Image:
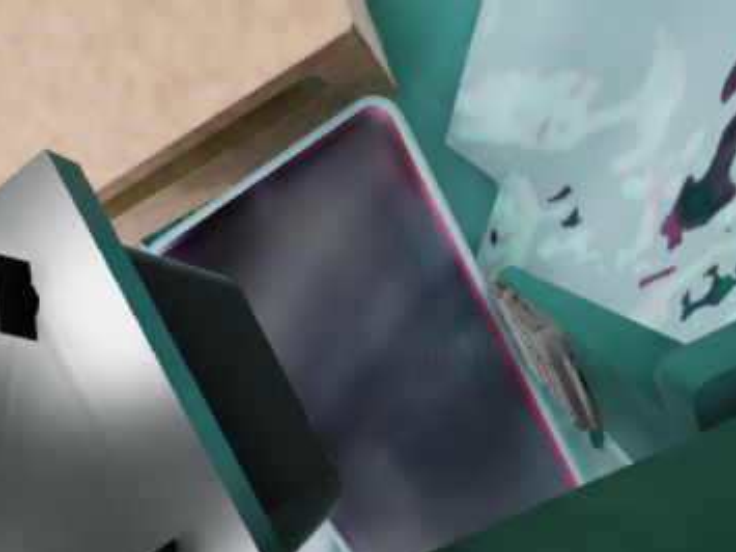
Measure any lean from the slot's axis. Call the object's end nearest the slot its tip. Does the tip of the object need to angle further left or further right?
Further right
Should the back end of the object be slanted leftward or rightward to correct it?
It should be slanted leftward.
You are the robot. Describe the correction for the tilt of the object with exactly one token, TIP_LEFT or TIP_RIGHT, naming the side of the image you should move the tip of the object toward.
TIP_RIGHT
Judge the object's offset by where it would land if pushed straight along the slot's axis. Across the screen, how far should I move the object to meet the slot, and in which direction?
18.1 mm to the left
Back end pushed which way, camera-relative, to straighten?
Away from the camera.
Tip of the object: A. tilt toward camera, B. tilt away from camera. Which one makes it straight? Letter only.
A
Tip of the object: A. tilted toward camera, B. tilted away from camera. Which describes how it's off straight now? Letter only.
B
